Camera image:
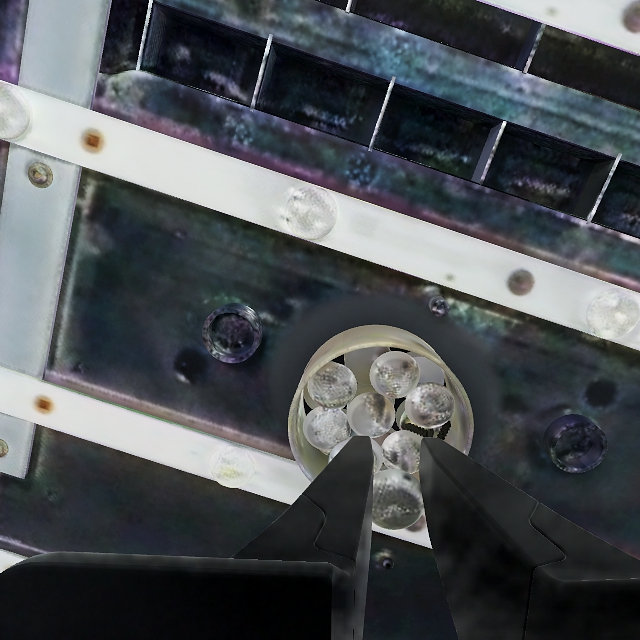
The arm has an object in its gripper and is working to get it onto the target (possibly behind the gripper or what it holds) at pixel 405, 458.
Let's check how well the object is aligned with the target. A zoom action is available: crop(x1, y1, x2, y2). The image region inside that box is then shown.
crop(300, 370, 530, 600)
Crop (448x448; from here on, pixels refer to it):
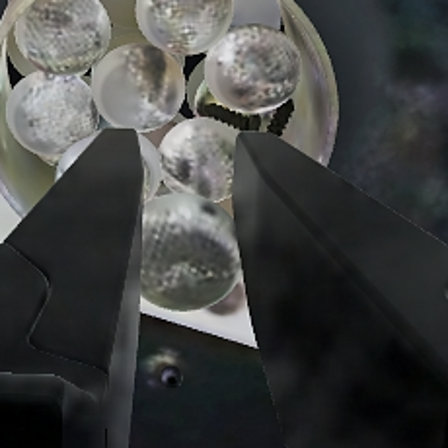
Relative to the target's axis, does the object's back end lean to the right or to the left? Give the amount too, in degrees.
left, 1°
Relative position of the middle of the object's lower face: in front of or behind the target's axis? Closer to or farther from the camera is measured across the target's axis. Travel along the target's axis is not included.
in front
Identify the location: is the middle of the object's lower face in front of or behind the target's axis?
in front
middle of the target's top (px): [206, 171]
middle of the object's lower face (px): [180, 247]
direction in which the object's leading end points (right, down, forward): [0.07, -0.22, 0.97]
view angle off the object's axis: 34°
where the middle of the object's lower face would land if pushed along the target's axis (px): [159, 115]
